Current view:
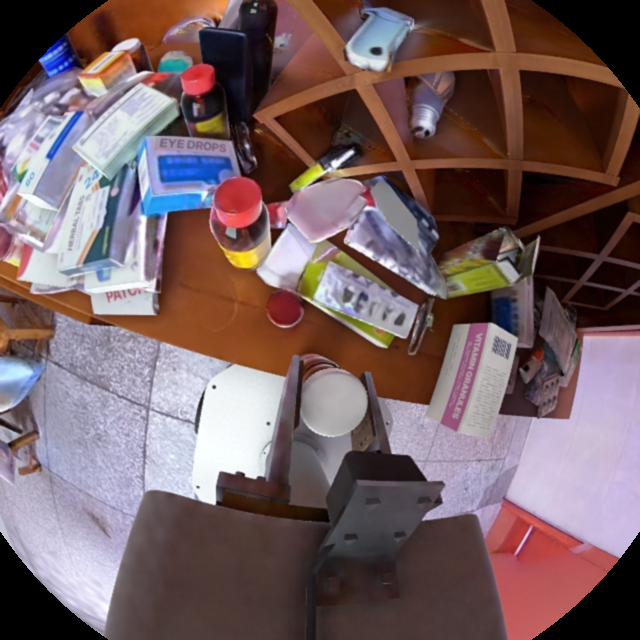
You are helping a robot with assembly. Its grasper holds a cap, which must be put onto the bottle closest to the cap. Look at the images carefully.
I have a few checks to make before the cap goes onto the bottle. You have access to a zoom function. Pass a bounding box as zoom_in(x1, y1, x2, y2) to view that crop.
zoom_in(260, 310, 380, 430)
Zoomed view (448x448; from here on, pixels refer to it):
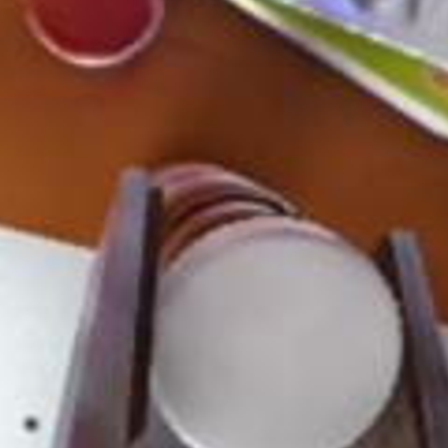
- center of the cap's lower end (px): x=265, y=336
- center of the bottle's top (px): x=246, y=293
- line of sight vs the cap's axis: 21 deg
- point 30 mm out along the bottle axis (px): x=288, y=334
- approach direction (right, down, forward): [-0.19, 0.04, 0.98]
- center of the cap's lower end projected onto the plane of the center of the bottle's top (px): x=225, y=294
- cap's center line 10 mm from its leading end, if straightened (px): x=281, y=353
